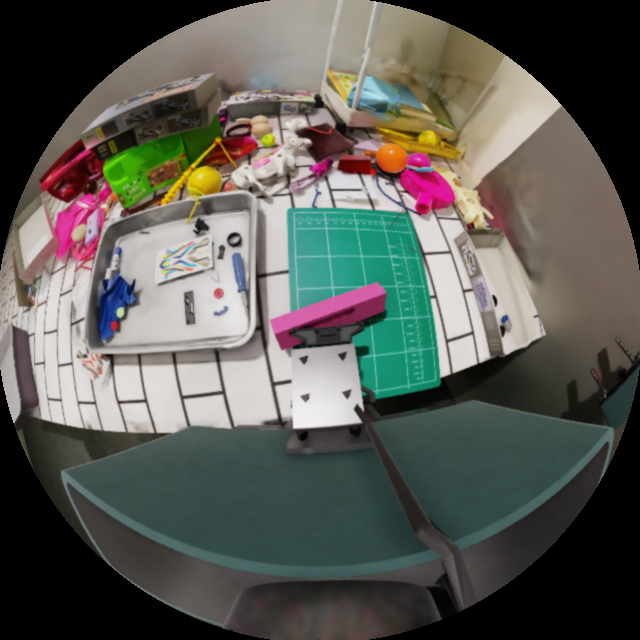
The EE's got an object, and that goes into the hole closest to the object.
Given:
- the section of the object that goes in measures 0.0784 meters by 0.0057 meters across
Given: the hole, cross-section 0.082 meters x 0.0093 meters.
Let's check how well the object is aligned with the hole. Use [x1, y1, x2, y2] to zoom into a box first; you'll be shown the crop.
[250, 250, 370, 370]
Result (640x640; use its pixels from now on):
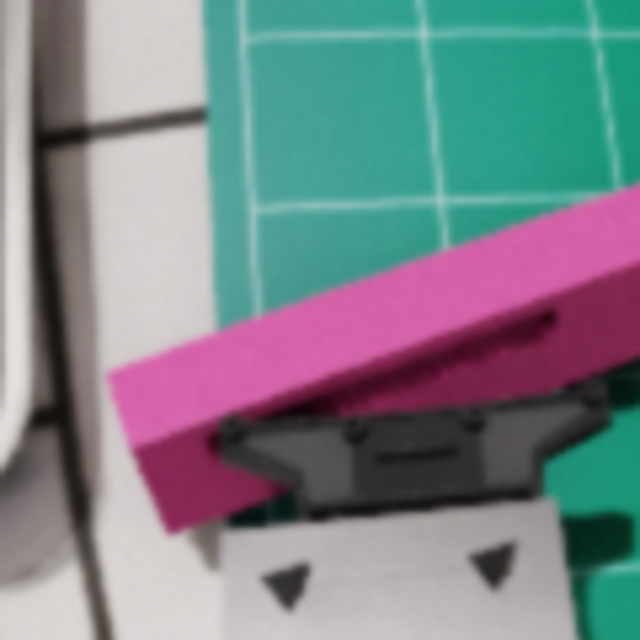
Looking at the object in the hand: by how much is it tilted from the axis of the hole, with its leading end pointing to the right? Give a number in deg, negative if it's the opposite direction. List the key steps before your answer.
Leading end at [413, 406]
20 mm back along its center line: [419, 485]
If it were straight, that would be at [453, 478]
The difference has a component of 33.3 px to the left
At about 5.24 px/mm, that's 33.3 / 5.24 = 6.4 mm
Its back end leans asin(6.4 / 20) = 19° that way, so its leading end points to the right
Answer: 19
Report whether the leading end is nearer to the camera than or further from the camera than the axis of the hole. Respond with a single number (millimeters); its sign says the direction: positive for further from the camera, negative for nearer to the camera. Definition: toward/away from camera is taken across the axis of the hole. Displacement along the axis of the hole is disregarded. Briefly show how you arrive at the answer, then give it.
Leading end at [413, 406], hole at [387, 384]
Gap along the axis ≈ 15.9 mm
Pushed straight in, it lands at [383, 353]
Its miss has a component of 28.7 px nearer to the camera
Scale that way ≈ 3.01 px/mm
Offset = 28.7 / 3.01 = 9.5 mm
Answer: -9.5
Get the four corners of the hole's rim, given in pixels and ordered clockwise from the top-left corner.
[203, 437], [557, 306], [556, 335], [213, 463]
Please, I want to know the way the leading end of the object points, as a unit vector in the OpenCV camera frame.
[-0.04, -0.74, 0.67]
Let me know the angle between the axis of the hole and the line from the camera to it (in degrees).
51 degrees
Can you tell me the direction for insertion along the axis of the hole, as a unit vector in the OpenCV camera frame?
[-0.36, -0.68, 0.64]
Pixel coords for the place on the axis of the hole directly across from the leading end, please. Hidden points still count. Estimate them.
[415, 436]
